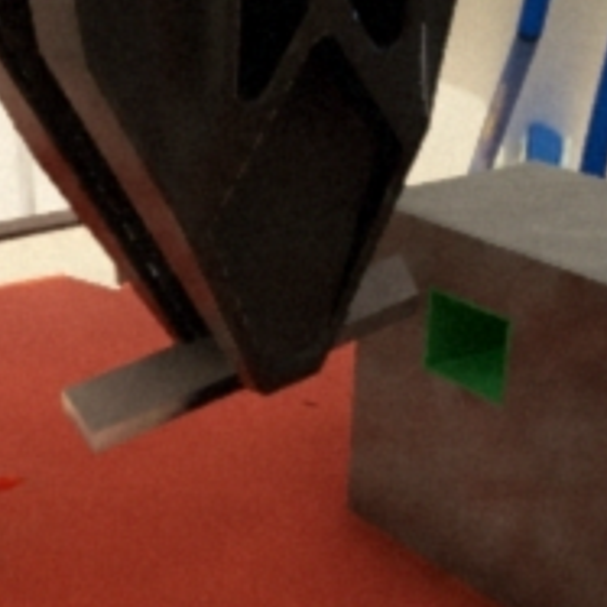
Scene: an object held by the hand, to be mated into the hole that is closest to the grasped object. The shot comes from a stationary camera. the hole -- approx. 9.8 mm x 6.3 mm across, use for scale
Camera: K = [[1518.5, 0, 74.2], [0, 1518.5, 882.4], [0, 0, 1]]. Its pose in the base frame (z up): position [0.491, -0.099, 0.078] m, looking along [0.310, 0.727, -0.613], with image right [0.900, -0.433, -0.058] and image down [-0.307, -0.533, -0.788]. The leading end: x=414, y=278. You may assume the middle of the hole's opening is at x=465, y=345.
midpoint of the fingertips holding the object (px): x=240, y=366
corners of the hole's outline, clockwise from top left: x=432, y=290, x=508, y=321, x=499, y=401, x=425, y=366
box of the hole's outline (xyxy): [425, 290, 508, 401]
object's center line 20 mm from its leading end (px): x=199, y=367
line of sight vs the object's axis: 59.2°
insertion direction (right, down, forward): [0.90, -0.31, 0.31]
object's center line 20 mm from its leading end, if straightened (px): x=197, y=326
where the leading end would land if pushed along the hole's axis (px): x=440, y=272
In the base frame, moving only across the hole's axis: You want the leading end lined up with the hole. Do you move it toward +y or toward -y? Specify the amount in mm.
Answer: 4.1 mm -y
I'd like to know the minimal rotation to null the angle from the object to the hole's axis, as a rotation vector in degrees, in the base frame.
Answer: [0, 9, 1]
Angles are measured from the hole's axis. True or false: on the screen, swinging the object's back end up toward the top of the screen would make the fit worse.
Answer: False
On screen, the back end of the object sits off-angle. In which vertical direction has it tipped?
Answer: Down
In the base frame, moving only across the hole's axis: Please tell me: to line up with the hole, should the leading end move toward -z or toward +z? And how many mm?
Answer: 4.7 mm -z
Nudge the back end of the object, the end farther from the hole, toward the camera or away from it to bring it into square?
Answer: Toward the camera
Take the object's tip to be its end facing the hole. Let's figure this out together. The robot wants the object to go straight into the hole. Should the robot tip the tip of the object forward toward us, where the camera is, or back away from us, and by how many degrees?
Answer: Back away from us, 4.2 degrees.
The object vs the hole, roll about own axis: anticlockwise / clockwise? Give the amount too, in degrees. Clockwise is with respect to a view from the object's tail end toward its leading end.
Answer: 16.0° clockwise
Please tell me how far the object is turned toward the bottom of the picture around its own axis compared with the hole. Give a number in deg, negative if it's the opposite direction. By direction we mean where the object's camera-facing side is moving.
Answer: 16.0
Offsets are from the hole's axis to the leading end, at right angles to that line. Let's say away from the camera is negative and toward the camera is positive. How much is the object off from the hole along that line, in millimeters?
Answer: -2.0 mm
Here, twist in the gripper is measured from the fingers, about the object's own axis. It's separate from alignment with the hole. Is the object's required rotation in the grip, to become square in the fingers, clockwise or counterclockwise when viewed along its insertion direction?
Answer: Counterclockwise
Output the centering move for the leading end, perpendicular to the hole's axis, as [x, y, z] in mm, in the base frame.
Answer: [0.0, -4.1, -4.7]
